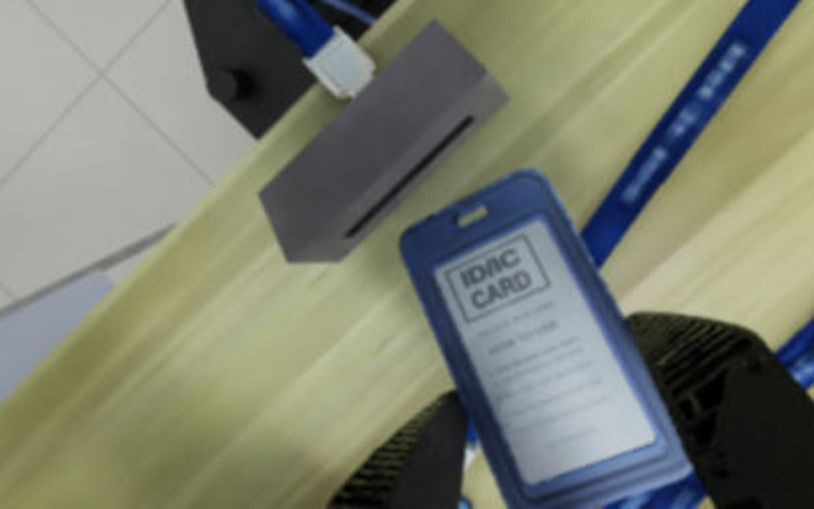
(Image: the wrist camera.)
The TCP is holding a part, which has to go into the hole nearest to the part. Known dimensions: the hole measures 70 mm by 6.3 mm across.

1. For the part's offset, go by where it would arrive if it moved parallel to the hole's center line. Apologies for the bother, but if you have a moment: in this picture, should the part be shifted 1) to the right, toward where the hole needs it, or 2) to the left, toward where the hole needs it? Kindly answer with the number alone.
2

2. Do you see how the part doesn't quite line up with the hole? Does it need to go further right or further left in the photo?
It needs to go further left.

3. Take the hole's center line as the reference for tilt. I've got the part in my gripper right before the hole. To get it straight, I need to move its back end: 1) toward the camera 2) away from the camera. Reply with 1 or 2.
1

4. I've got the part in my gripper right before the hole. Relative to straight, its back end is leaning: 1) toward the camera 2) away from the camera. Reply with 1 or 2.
2

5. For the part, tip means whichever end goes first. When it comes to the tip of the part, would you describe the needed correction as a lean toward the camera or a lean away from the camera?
Away

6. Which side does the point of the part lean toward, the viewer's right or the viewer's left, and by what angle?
The viewer's right, 11°

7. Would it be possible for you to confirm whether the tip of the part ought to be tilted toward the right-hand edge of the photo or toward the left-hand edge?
It ought to be tilted toward the left-hand edge.

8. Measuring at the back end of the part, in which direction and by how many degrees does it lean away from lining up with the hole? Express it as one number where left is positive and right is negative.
+11°

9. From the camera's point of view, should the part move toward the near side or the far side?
Toward the near side.

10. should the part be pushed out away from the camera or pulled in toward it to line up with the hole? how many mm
pulled in toward the camera, 14.3 mm
